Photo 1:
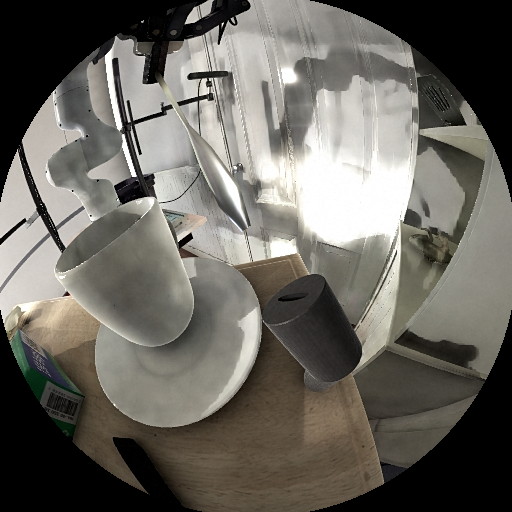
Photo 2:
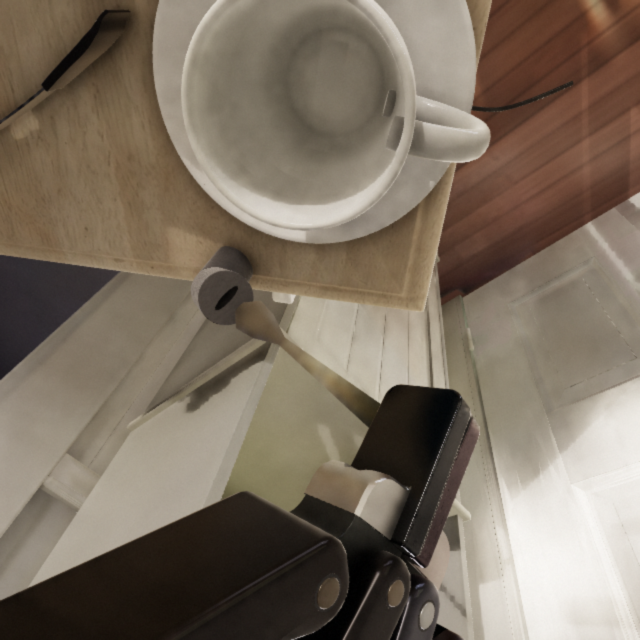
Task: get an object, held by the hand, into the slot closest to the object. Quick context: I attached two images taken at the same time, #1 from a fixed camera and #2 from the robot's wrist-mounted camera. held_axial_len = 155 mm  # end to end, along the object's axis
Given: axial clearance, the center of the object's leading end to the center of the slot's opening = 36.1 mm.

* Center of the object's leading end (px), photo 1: (246, 228)
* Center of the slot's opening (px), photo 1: (292, 297)
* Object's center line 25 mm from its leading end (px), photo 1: (218, 180)
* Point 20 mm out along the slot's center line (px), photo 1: (266, 261)
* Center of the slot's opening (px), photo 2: (226, 298)
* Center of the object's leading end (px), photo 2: (239, 307)
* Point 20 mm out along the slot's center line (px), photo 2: (232, 301)
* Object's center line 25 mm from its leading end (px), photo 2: (254, 319)
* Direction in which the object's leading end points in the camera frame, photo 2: [-0.44, -0.25, 0.86]
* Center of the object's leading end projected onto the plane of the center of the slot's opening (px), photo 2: (228, 300)
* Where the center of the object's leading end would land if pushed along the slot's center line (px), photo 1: (293, 294)
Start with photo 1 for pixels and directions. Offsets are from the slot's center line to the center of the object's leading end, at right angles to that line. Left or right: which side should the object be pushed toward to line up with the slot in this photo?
left
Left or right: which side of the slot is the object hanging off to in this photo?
right
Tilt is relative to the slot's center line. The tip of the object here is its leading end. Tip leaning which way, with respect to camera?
Toward the camera.
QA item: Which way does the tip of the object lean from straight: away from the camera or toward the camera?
The tip leans 4° toward the camera.
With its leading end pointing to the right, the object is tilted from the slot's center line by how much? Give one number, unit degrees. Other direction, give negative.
-7
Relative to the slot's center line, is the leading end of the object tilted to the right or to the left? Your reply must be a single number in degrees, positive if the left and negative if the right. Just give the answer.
7
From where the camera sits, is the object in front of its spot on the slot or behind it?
behind
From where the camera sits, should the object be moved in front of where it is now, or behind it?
in front
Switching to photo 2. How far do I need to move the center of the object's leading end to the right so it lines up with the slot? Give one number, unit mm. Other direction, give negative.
-1.2
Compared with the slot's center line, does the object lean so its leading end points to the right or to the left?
Left
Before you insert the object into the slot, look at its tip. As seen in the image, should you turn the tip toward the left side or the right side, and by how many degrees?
The right side, 5 degrees
